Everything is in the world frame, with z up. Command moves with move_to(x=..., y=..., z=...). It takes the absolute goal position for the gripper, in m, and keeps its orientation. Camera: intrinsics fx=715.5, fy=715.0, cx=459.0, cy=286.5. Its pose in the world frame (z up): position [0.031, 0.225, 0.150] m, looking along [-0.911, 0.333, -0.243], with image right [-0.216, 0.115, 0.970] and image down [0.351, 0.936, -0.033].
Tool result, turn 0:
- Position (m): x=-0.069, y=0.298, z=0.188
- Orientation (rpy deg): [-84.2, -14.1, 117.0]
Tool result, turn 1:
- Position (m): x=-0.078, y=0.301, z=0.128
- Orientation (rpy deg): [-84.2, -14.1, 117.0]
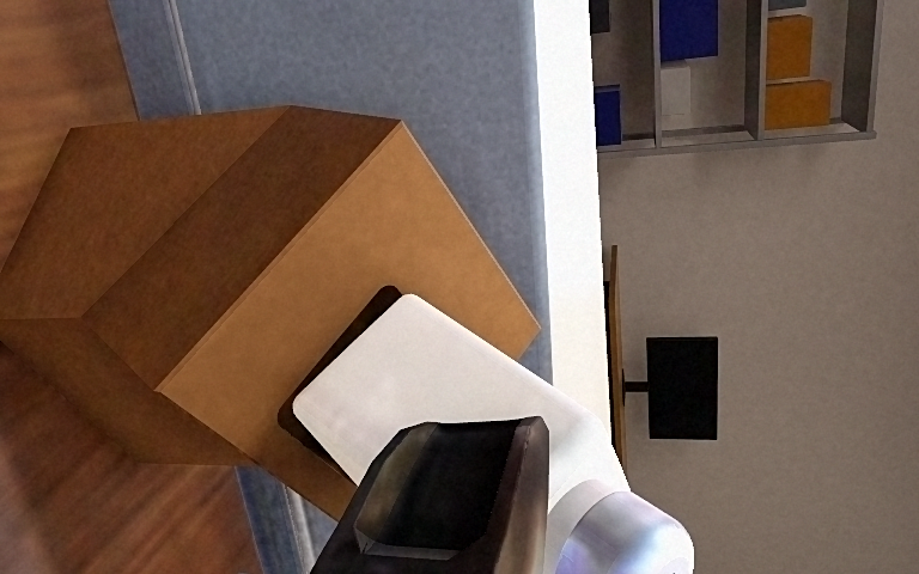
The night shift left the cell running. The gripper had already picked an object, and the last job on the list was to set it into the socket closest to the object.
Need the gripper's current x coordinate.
-0.078

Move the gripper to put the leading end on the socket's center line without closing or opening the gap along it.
move_to(x=-0.078, y=0.302, z=0.128)

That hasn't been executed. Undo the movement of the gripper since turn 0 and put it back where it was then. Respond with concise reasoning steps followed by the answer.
Now at x=-0.078, y=0.301, z=0.128
Move by x=0.009, y=-0.003, z=0.060
x: -0.078 + 0.009 = -0.069
y: 0.301 - 0.003 = 0.298
z: 0.128 + 0.060 = 0.188
Answer: move_to(x=-0.069, y=0.298, z=0.188)
